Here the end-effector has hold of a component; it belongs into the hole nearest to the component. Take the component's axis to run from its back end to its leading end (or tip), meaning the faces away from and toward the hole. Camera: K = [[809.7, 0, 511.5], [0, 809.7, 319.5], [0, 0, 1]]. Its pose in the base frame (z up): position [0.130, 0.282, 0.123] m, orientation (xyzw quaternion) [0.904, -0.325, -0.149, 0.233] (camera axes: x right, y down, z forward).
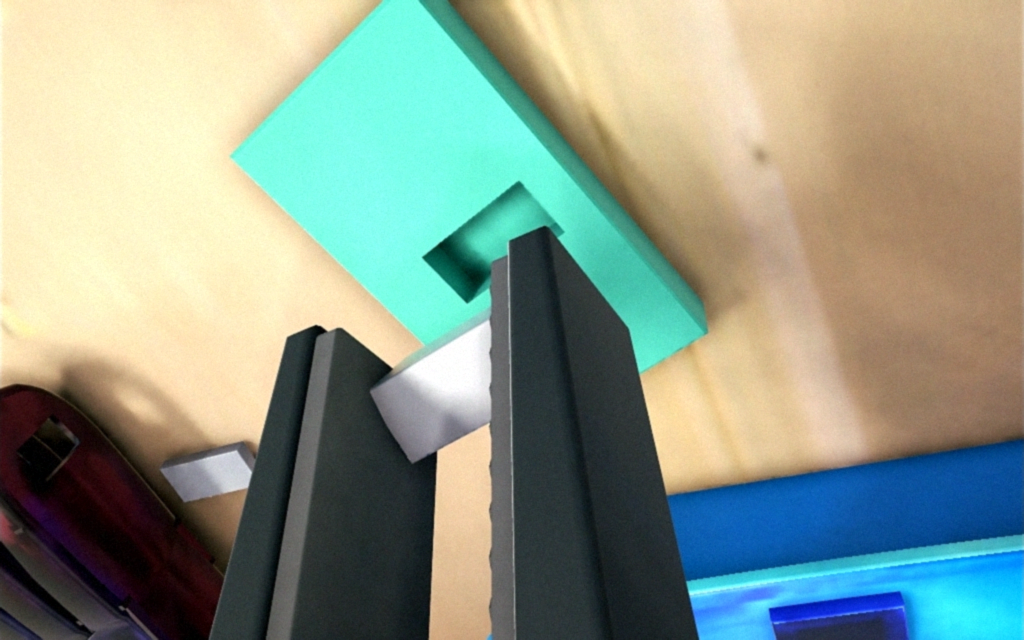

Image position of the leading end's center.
(487, 355)

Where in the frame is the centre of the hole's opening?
(491, 245)

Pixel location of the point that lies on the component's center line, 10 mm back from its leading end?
(459, 385)

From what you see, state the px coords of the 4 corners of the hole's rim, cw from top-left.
(421, 257), (518, 180), (565, 232), (467, 303)

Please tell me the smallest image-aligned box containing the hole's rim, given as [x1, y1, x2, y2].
[421, 180, 565, 303]

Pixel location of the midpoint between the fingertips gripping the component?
(458, 353)

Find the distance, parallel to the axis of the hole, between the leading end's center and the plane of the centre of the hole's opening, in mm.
31.2 mm

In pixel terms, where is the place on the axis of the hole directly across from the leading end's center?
(456, 356)

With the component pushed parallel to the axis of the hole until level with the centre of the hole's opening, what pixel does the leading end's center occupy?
(516, 243)

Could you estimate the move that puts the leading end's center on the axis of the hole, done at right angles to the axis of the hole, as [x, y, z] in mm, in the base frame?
[-3.2, 2.2, 0.0]

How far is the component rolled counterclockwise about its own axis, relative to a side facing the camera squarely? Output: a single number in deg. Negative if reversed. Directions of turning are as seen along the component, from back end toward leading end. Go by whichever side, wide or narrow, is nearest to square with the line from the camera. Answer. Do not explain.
-15.1

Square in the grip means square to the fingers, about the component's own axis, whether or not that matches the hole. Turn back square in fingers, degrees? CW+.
+8.8°

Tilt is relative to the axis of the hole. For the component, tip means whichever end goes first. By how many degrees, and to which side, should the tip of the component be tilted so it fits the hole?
13.2° to the left

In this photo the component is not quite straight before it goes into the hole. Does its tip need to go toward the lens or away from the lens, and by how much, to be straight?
Toward the lens, 9.8°

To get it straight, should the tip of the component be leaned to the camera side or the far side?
Lean it 9.8° to the camera side.

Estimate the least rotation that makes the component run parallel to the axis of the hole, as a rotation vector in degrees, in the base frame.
[16, -1, 0]

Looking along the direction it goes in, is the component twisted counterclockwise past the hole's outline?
No.

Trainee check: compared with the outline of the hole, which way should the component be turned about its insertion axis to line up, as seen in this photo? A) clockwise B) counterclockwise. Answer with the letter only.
B

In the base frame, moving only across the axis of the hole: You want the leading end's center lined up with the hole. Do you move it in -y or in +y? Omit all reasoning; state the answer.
+y

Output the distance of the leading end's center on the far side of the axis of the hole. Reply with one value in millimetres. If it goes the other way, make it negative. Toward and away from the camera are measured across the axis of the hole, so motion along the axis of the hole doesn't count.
-1.4

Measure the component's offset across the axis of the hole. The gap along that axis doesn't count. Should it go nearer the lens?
No

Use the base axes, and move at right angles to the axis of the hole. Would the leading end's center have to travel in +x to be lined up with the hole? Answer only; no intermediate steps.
no
